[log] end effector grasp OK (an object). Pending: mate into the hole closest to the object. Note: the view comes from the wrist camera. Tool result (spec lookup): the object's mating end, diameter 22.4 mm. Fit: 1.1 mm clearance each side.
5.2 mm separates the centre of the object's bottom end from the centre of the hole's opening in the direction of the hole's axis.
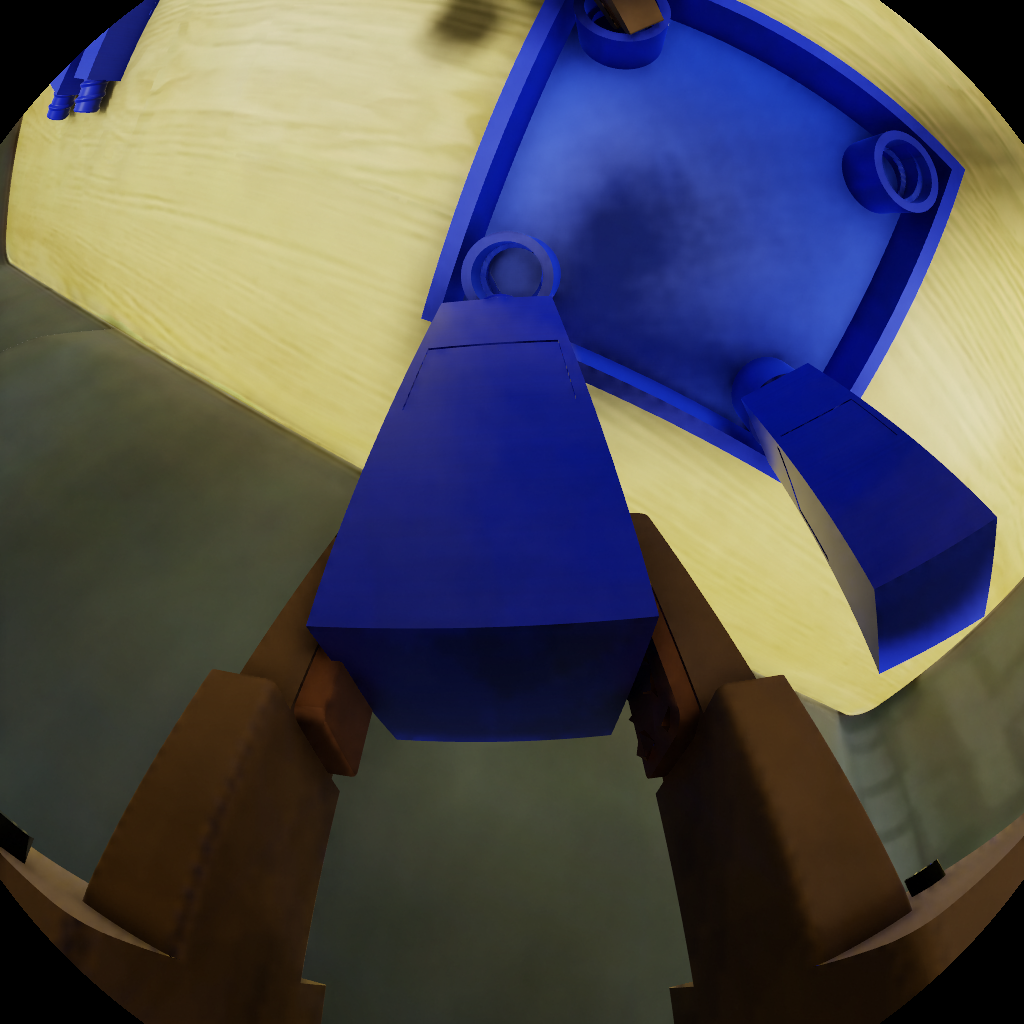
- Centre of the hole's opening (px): (506, 276)
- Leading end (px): (500, 322)
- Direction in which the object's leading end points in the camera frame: [-0.01, -0.67, 0.74]
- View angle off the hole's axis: 12 degrees
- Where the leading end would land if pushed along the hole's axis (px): (503, 319)
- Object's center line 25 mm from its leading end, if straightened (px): (480, 334)
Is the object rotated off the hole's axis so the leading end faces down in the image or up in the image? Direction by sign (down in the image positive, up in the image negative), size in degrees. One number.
-9
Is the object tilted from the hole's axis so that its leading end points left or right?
Left
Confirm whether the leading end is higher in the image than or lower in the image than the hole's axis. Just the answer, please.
Lower
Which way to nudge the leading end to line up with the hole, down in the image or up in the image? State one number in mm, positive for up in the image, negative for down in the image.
15.3
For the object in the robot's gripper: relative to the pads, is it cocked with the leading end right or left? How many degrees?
0 degrees
